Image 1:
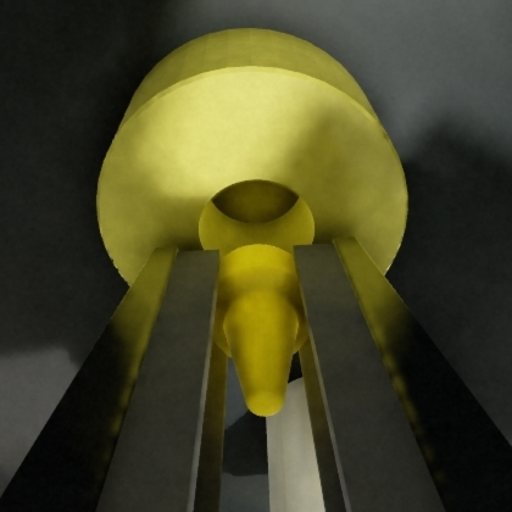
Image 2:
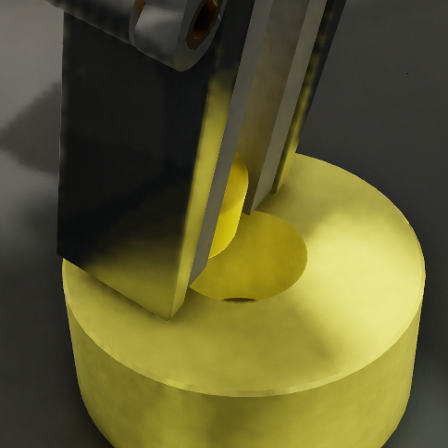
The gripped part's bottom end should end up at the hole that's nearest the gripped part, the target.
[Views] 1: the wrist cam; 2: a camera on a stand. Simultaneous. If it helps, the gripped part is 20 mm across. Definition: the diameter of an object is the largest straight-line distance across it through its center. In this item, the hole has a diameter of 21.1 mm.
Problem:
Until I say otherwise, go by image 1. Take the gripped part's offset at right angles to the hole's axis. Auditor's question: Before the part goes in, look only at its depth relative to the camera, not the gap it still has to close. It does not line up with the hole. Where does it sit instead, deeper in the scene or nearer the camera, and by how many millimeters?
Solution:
Deeper in the scene, 11.8 mm
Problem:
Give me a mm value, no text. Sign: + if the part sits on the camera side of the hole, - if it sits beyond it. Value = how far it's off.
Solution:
-11.8
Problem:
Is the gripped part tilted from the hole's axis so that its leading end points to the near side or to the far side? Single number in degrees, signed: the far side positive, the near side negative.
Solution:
12
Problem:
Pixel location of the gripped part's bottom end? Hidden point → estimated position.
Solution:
[259, 290]
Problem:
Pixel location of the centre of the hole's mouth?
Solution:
[257, 233]
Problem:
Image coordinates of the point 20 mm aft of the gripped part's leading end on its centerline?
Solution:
[262, 347]
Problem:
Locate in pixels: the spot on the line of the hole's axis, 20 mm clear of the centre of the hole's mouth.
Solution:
[261, 304]
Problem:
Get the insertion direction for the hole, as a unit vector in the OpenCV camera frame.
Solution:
[-0.09, -0.68, 0.73]
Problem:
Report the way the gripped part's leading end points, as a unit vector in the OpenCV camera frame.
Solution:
[-0.09, -0.51, 0.85]
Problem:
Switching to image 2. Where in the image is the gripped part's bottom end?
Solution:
[174, 217]
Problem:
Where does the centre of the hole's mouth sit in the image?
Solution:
[238, 253]
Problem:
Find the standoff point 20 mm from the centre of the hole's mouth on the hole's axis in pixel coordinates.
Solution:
[237, 151]
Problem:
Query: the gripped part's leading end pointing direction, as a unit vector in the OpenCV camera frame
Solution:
[-0.06, 0.71, 0.70]
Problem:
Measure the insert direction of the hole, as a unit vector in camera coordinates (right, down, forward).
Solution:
[0.11, 0.79, 0.60]
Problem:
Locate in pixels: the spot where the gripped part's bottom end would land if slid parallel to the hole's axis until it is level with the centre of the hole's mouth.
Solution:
[175, 227]
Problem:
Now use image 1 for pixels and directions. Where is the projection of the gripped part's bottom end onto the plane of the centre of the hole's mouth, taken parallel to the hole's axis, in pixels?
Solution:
[258, 283]
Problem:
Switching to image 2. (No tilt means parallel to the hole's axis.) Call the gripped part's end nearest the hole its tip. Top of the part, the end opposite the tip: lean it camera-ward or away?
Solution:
Away
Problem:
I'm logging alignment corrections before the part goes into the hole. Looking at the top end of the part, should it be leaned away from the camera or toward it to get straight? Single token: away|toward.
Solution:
away
